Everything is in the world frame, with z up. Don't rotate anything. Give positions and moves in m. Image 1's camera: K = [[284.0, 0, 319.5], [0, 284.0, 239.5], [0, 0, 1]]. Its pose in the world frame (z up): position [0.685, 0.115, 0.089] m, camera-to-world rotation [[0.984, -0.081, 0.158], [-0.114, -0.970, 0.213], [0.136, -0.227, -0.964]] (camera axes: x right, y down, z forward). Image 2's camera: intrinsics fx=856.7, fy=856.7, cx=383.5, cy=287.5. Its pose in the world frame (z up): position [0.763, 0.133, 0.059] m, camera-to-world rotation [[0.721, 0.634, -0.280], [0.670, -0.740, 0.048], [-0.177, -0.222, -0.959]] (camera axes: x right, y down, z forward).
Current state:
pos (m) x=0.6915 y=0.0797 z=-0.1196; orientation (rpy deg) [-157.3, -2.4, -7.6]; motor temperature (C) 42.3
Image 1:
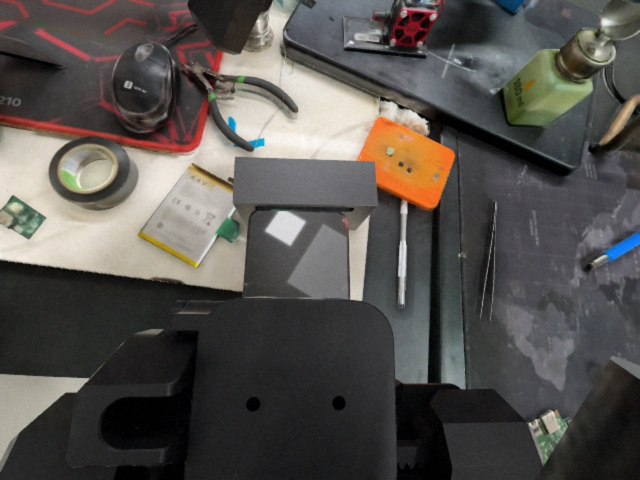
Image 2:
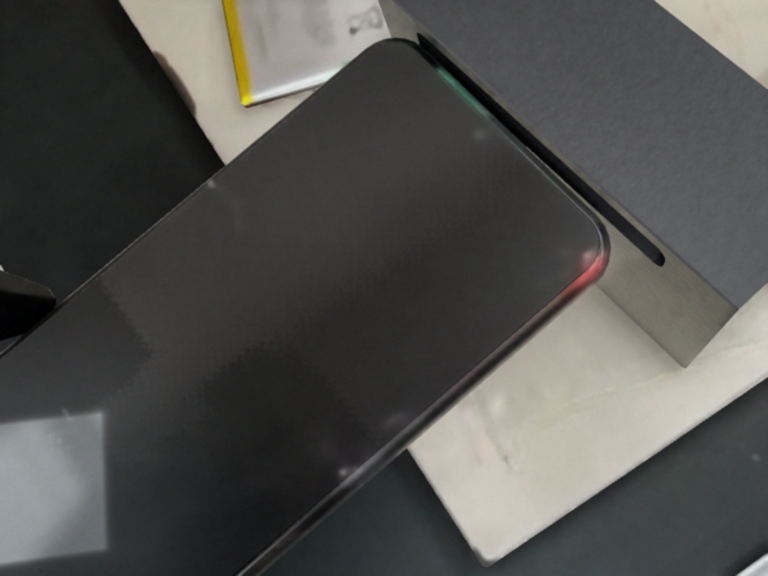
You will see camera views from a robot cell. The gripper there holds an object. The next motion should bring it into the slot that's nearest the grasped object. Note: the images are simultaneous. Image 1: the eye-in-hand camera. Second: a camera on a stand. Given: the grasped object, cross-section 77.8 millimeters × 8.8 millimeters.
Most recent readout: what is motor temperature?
42.3 C
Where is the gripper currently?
x=0.6915 y=0.0797 z=-0.1196
